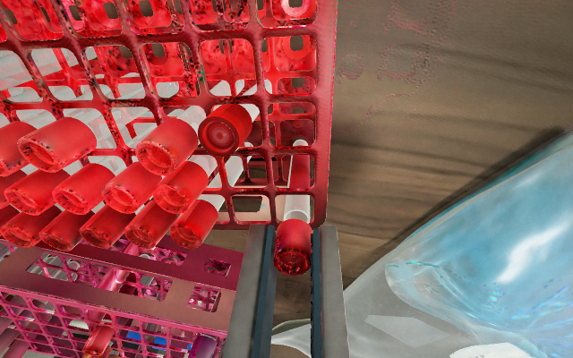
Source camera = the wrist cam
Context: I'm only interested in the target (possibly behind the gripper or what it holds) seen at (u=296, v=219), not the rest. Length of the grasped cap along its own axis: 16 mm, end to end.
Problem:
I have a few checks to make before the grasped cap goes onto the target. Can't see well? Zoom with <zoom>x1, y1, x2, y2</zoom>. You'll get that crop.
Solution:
<zoom>240, 180, 340, 280</zoom>
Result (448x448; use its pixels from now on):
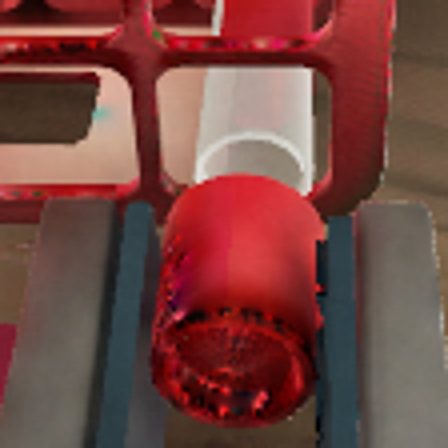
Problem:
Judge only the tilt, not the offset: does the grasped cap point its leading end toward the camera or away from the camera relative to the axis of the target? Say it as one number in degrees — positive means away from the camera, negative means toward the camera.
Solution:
+1.4
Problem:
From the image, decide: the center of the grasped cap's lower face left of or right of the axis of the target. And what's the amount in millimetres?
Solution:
0.5 mm left
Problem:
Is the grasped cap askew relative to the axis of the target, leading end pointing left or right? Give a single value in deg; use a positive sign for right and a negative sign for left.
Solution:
+0.9
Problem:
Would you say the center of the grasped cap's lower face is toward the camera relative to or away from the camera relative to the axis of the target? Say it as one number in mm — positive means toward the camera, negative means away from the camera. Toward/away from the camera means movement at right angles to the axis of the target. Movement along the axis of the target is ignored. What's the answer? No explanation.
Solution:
-2.2
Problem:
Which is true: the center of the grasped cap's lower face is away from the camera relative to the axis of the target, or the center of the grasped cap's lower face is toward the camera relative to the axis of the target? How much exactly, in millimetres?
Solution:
2.2 mm away
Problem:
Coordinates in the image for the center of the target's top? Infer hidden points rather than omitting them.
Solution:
[253, 177]
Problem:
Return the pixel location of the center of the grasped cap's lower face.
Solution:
[244, 231]
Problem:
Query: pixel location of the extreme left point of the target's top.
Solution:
[192, 174]
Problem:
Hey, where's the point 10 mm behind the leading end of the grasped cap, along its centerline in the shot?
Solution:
[238, 315]
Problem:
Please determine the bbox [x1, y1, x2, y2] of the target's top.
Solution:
[193, 131, 314, 221]
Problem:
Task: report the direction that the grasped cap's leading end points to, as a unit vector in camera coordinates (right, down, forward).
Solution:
[0.08, -0.53, 0.85]
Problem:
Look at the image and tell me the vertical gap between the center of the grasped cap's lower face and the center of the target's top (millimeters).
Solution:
4.9
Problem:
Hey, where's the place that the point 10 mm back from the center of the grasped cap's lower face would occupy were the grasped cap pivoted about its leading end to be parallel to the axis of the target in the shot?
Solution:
[239, 317]
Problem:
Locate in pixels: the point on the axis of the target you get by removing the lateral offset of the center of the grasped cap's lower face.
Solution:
[251, 214]
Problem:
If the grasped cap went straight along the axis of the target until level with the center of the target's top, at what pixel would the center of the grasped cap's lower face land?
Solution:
[246, 194]
